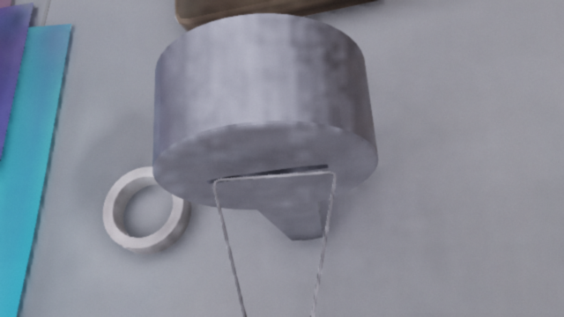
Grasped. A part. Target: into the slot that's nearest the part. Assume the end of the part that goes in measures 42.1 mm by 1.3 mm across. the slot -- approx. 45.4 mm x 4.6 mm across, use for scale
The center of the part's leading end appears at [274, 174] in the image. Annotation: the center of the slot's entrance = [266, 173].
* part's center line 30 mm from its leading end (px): [278, 260]
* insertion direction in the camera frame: [-0.06, -0.91, 0.40]
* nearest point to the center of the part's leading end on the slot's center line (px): [267, 188]
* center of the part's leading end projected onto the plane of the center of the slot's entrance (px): [273, 159]

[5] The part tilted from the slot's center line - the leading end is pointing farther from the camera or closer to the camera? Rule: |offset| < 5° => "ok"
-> ok

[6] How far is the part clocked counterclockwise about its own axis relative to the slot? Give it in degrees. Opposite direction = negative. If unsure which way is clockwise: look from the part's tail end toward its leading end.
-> -8

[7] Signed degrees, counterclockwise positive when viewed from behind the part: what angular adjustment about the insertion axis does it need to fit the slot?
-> +8

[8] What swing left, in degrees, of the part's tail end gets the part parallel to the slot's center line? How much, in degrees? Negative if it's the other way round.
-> -1

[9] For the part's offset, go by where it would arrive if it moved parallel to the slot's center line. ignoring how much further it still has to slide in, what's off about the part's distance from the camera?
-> it's too close

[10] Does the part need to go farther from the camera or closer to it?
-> Farther from the camera, by 12.9 mm.
